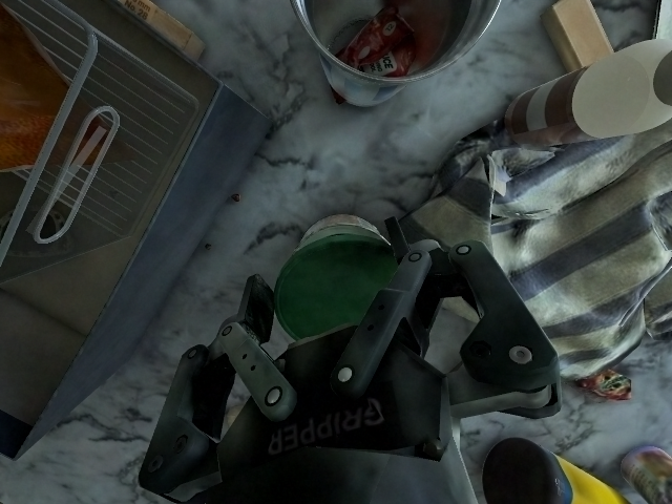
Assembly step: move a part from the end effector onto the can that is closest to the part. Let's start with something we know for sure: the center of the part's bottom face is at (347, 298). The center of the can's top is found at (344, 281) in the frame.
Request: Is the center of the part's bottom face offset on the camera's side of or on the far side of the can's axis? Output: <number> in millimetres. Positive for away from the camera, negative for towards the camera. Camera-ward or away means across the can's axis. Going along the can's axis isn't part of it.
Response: 1

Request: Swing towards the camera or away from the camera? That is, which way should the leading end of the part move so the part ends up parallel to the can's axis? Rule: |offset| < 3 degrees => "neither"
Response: away
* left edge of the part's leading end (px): (275, 304)
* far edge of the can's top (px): (349, 335)
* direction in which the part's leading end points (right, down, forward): [-0.02, -0.51, 0.86]
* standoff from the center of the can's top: 30 mm
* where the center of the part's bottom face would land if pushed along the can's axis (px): (345, 282)
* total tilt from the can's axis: 17 degrees
